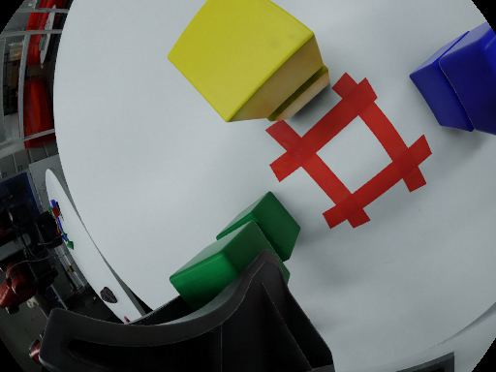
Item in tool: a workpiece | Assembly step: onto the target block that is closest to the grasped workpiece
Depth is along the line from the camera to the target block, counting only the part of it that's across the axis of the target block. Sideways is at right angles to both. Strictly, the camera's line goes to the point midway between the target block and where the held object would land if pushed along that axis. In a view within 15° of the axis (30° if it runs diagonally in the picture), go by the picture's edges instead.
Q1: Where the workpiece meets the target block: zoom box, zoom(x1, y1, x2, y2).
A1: zoom(190, 180, 360, 350)
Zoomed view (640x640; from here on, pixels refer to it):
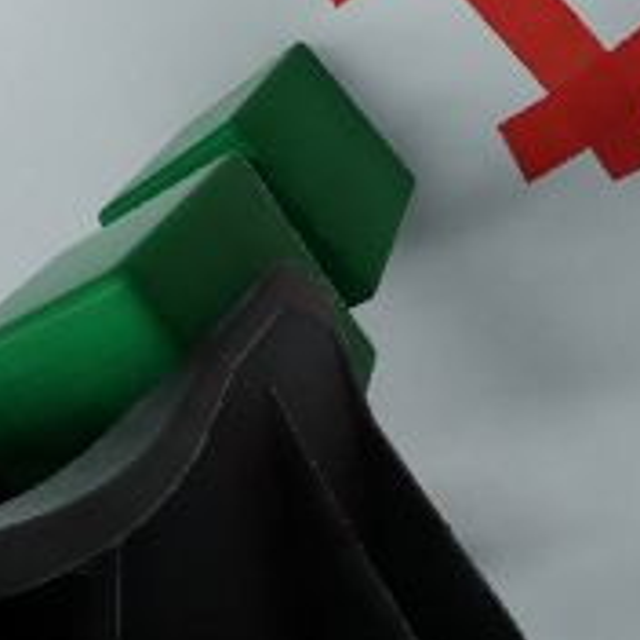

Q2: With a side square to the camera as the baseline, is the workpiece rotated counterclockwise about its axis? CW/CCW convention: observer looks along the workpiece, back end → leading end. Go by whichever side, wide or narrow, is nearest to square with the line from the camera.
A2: no

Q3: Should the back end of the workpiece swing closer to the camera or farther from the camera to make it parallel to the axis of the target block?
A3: farther

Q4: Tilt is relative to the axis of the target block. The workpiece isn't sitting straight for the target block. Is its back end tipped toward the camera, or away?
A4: Toward

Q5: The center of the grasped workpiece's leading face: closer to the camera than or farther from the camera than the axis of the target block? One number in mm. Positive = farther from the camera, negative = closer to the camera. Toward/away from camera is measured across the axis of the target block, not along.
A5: -6

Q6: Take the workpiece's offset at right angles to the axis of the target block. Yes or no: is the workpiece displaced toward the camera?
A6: Yes

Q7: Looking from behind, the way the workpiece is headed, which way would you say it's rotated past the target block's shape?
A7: Clockwise.

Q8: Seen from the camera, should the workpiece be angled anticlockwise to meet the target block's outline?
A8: Yes
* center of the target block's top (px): [224, 261]
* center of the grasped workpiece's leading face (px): [213, 303]
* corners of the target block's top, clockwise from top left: [92, 220], [226, 126], [376, 300], [223, 365]
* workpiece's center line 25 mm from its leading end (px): [163, 372]
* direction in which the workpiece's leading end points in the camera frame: [0.34, -0.17, 0.93]
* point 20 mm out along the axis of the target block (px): [184, 317]
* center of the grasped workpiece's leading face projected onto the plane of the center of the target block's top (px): [246, 253]
